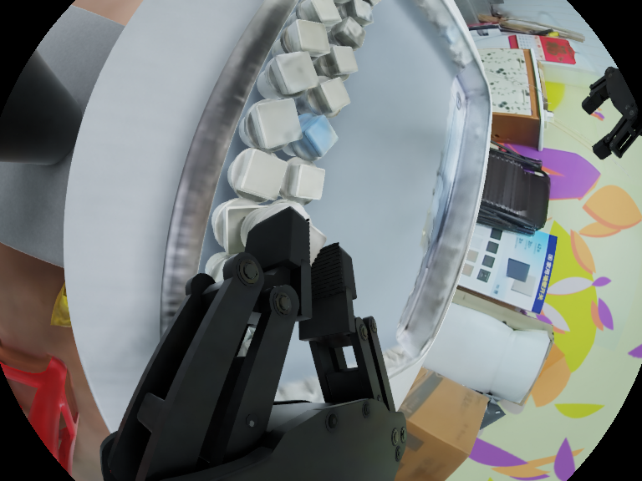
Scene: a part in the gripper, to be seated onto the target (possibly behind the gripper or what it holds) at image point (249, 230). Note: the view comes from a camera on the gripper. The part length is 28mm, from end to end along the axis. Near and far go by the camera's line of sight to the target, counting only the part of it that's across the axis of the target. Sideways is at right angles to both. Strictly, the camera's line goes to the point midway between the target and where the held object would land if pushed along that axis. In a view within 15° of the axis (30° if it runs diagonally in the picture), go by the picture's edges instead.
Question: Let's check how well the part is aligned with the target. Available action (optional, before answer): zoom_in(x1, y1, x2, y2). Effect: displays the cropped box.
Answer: zoom_in(190, 200, 290, 300)
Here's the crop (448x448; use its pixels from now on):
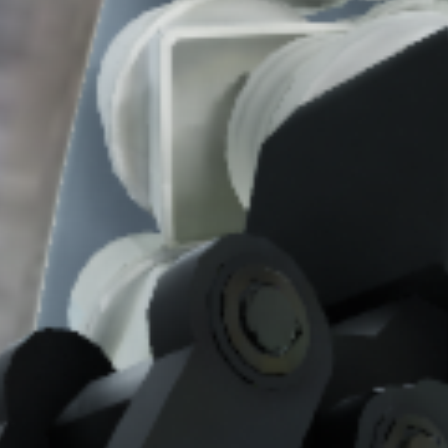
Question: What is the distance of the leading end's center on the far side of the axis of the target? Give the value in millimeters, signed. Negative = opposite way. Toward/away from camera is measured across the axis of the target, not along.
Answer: 2.5
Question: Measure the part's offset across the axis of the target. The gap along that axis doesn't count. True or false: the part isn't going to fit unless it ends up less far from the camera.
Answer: True
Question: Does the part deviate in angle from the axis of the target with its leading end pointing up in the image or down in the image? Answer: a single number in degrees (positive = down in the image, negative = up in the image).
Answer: -0.1
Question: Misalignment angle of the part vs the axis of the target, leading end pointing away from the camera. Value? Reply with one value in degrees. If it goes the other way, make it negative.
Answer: 0.0
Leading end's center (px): [317, 136]
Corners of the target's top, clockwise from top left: [163, 29], [364, 21], [357, 226], [166, 255]
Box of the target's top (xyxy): [163, 21, 364, 255]
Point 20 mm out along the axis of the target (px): [368, 187]
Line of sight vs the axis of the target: 27.7 deg
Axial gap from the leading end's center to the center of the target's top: 5.0 mm
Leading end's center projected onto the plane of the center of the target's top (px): [294, 125]
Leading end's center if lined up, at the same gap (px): [287, 146]
